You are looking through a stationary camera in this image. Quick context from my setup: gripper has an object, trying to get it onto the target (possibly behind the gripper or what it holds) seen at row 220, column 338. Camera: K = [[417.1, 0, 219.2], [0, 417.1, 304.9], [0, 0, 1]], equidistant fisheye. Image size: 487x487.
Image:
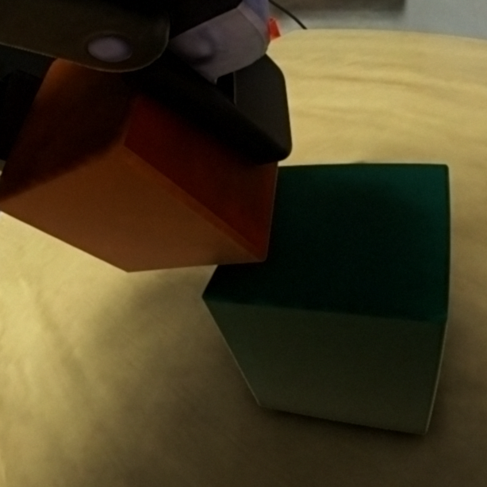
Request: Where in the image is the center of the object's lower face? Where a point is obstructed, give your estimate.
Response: (203, 191)
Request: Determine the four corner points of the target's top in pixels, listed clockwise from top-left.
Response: (268, 164), (448, 161), (449, 320), (197, 297)
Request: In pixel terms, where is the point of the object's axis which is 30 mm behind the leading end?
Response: (110, 118)
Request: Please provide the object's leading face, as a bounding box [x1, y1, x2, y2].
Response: [127, 107, 286, 274]
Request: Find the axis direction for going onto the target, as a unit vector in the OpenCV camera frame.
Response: [0.33, 0.64, 0.69]
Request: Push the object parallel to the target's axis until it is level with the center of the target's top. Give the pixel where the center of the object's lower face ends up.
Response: (219, 226)
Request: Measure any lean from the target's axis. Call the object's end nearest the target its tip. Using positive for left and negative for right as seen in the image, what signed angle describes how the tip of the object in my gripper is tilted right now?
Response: -17°
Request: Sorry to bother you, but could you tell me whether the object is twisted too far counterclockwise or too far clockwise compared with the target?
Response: Counterclockwise
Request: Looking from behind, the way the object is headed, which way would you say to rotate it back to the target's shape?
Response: Clockwise.
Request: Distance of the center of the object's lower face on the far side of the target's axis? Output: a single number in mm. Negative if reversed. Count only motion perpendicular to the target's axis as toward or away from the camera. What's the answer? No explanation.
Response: 11.8
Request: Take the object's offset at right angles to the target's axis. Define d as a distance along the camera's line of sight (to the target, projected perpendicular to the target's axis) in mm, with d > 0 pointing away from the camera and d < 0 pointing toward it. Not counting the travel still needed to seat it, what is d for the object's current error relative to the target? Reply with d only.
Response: 11.8
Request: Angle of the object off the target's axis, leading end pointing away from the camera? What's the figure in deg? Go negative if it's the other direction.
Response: 18
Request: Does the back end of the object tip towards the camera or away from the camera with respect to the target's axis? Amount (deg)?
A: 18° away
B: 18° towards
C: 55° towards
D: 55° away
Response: B
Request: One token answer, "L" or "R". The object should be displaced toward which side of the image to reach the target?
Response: R
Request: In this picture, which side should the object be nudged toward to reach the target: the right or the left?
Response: It should be nudged toward the right.
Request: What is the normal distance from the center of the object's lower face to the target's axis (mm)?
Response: 29.6 mm
